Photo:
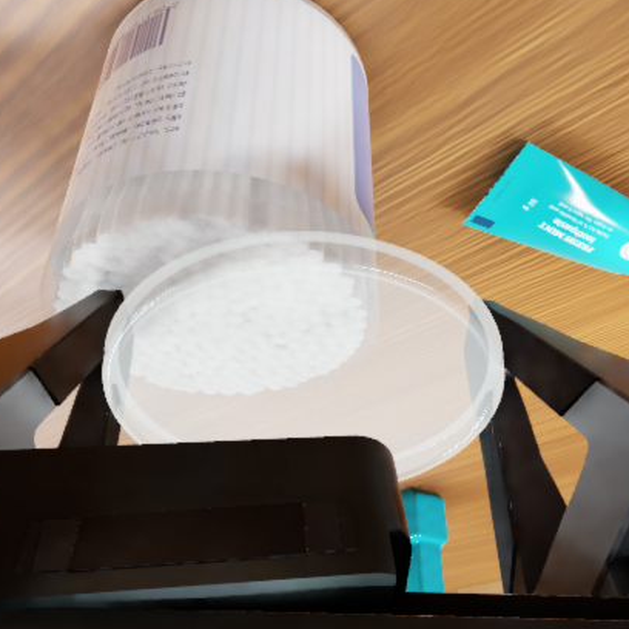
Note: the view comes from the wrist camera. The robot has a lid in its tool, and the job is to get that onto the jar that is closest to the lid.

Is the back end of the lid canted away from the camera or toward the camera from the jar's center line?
toward

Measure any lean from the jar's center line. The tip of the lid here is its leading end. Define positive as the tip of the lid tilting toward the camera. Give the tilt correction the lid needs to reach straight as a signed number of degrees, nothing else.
7

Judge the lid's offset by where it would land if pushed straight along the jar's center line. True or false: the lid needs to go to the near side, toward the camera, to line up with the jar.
False

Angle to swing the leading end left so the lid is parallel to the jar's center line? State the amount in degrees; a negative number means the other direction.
0

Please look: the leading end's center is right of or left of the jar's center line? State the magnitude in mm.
20.5 mm right
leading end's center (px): (304, 375)
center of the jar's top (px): (213, 323)
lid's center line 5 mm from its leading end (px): (304, 395)
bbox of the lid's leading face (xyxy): [105, 231, 501, 473]
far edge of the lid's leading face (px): (290, 473)
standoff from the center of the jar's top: 16.9 mm
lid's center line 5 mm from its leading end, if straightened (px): (304, 397)
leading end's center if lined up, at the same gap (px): (205, 388)
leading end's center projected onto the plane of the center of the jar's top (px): (306, 308)
